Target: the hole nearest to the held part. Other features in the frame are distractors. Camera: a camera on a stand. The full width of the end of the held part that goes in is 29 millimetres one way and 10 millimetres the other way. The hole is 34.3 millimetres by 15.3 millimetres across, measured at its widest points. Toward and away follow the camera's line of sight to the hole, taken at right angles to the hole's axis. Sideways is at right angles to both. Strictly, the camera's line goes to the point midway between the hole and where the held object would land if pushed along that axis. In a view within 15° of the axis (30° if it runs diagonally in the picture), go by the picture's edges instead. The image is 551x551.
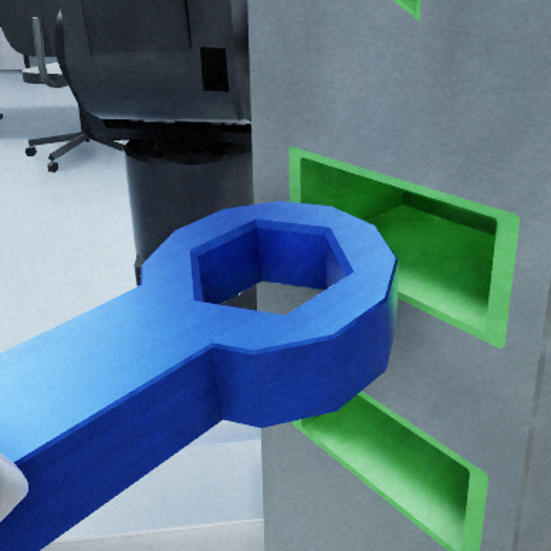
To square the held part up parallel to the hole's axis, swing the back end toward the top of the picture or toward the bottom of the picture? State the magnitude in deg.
5° up
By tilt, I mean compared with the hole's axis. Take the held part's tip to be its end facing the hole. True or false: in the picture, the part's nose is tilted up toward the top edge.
True
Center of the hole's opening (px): (381, 234)
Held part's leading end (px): (354, 247)
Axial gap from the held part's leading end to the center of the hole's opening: 5.7 mm
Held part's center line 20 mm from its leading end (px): (234, 317)
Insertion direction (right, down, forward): [0.73, -0.21, 0.65]
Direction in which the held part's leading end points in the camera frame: [0.72, -0.31, 0.61]
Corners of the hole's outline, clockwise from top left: (300, 156), (497, 218), (485, 332), (300, 244)
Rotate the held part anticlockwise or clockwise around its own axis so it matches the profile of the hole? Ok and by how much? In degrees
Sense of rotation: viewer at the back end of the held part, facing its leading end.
3° anticlockwise
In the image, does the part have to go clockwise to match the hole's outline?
No.
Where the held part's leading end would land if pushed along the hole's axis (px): (381, 235)
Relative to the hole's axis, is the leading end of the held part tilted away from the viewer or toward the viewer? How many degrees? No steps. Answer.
4° toward
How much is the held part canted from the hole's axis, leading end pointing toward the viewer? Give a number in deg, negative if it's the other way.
4
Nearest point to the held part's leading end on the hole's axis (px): (354, 246)
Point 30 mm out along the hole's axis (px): (199, 313)
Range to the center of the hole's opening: 8.2 cm
